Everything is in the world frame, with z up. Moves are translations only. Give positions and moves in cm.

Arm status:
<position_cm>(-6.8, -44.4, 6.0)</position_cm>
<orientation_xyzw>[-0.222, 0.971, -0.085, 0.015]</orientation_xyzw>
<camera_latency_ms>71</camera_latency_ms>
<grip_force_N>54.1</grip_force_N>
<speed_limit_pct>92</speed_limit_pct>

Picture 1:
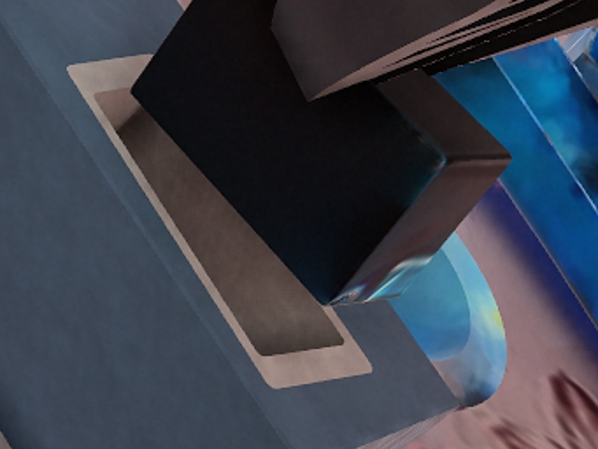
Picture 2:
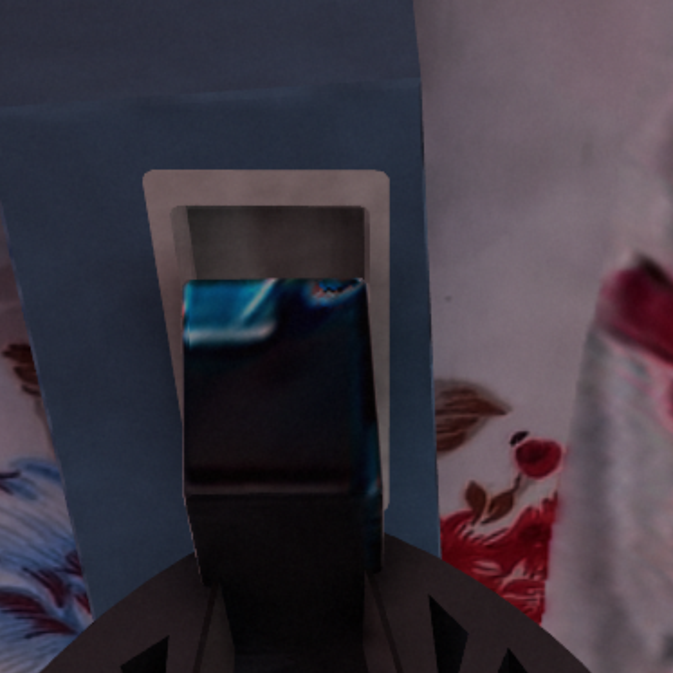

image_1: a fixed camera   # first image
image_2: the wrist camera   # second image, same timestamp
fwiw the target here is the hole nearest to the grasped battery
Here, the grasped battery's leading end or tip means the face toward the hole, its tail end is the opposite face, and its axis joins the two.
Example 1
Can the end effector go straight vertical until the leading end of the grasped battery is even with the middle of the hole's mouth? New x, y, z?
(-6.8, -44.4, 5.2)
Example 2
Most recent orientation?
[-0.222, 0.971, -0.085, 0.015]
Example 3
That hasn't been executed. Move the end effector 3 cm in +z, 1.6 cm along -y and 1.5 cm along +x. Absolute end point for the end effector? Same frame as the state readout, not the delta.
(-5.3, -46.0, 9.0)
